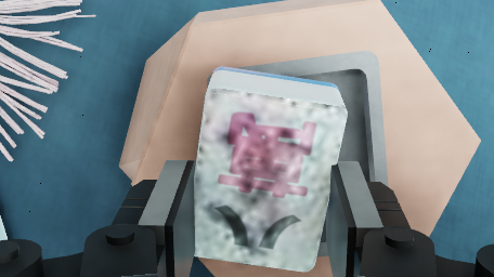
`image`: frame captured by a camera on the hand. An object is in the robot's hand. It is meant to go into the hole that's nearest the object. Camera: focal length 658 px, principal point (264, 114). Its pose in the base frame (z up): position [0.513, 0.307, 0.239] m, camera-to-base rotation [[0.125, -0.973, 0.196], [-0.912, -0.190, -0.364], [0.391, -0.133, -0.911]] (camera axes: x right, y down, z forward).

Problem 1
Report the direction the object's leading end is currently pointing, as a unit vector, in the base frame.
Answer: [0.47, -0.30, -0.83]
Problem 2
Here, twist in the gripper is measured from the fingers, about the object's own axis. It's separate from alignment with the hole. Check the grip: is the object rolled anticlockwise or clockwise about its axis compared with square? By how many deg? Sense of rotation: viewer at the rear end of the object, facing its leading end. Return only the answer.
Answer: 9 degrees clockwise
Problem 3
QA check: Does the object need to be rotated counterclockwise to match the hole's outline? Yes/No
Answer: Yes
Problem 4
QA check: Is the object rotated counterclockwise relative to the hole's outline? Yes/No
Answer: No
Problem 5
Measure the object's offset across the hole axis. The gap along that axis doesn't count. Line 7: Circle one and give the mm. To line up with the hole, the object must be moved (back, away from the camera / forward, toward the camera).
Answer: Back, away from the camera, 5.5 mm
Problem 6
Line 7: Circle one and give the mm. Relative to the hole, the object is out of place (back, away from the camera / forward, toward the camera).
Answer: Forward, toward the camera, 5.5 mm
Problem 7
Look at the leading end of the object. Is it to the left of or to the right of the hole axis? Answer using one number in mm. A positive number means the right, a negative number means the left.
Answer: -10.5
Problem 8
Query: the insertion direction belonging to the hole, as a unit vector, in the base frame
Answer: [0.48, -0.30, -0.82]
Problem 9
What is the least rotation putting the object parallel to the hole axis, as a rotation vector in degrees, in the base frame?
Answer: [0, -1, 0]
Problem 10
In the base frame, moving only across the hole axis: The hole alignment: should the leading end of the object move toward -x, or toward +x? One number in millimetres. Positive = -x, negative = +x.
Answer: +2.9
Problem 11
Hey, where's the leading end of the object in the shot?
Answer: (264, 152)
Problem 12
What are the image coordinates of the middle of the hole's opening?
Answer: (304, 163)
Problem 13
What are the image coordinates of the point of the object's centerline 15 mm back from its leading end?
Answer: (263, 174)
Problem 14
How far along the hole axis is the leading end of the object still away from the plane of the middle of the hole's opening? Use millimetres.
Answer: 4.5 mm
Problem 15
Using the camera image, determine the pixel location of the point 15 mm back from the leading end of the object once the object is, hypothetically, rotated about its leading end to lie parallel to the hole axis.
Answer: (263, 175)
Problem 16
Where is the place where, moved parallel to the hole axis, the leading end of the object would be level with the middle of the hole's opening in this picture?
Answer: (264, 146)
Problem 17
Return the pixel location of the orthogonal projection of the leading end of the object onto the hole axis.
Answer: (304, 169)
